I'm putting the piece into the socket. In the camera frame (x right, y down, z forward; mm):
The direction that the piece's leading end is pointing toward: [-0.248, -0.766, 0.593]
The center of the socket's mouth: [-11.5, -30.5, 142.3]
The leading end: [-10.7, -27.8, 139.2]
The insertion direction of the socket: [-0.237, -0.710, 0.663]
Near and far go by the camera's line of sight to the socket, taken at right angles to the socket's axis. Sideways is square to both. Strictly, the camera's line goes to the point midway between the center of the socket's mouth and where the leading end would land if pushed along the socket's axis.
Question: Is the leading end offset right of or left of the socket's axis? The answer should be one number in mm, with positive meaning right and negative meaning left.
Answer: -0.1
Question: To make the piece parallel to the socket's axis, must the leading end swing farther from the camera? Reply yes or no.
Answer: yes
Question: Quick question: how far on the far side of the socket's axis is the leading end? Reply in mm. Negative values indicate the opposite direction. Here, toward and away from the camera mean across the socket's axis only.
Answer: -0.5
